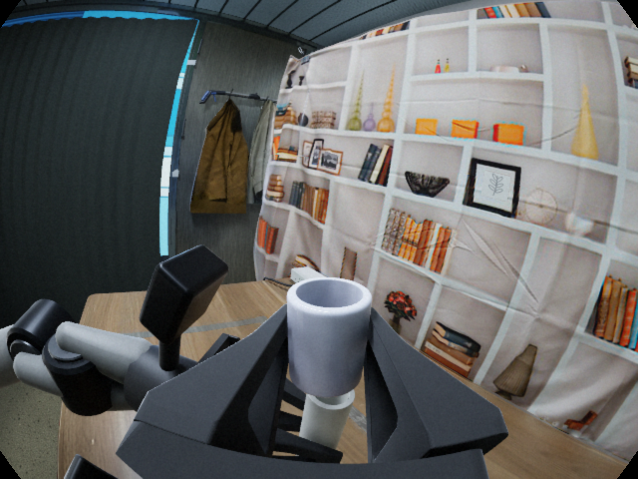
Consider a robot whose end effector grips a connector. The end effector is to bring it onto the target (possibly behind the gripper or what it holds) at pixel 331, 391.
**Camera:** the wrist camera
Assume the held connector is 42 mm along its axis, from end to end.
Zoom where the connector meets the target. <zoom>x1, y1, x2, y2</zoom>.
<zoom>180, 219, 440, 479</zoom>
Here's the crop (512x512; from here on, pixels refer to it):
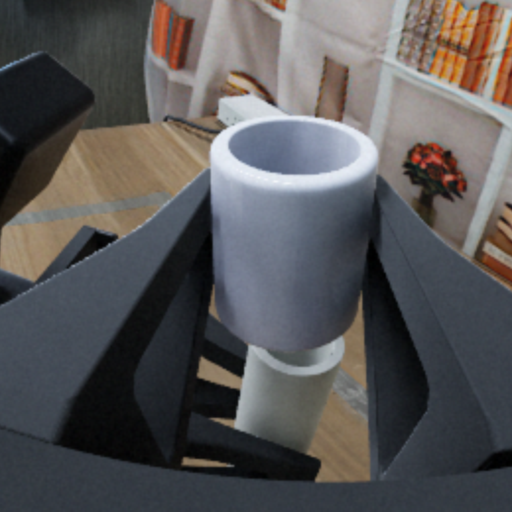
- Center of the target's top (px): (298, 340)
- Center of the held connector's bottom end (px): (286, 303)
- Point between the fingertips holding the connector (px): (292, 192)
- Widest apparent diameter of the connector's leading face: 143 px
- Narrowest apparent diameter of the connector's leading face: 92 px
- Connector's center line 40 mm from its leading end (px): (294, 154)
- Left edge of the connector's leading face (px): (217, 293)
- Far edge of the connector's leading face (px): (296, 262)
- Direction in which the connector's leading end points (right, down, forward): [-0.03, 0.97, 0.23]
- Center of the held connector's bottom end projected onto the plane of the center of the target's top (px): (274, 362)
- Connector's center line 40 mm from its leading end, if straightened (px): (316, 155)
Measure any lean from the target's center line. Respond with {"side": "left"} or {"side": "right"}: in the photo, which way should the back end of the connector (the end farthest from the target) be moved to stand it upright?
{"side": "right"}
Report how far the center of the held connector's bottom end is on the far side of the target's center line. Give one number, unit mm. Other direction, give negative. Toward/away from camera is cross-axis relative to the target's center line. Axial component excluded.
-10.1
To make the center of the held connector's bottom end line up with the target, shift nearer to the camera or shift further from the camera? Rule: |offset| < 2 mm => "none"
Further
